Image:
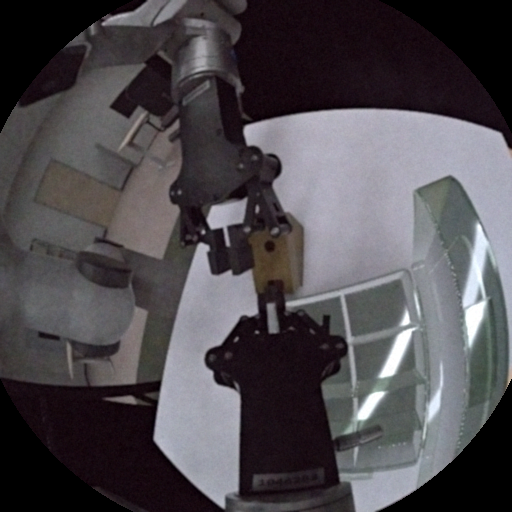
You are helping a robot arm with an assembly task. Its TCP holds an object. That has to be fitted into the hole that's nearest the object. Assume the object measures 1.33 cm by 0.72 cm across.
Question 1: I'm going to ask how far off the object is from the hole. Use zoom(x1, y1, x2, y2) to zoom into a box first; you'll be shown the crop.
zoom(230, 230, 330, 330)
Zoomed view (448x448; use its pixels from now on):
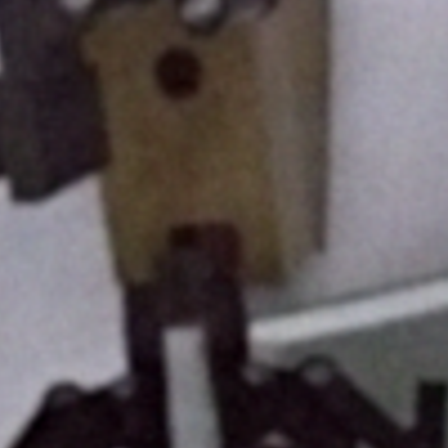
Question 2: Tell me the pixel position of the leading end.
(177, 264)
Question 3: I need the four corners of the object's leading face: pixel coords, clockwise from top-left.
(144, 253), (205, 246), (208, 275), (148, 282)
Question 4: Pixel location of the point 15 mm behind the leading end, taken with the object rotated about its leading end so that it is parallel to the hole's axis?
(148, 290)
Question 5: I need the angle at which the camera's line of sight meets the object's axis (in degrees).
27
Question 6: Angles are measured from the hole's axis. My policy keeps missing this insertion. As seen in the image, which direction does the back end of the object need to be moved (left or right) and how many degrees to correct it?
Left, 26 degrees
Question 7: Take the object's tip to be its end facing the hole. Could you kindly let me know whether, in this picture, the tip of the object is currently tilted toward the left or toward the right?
The tip is tilted toward the left.
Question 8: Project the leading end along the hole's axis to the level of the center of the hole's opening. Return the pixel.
(193, 250)
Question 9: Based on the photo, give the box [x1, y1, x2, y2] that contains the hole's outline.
[165, 222, 245, 272]
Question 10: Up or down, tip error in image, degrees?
Up 4°
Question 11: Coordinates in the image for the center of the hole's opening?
(205, 248)
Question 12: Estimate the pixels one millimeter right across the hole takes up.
4.2
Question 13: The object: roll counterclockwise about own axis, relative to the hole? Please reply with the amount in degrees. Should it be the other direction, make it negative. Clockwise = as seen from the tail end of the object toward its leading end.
-4
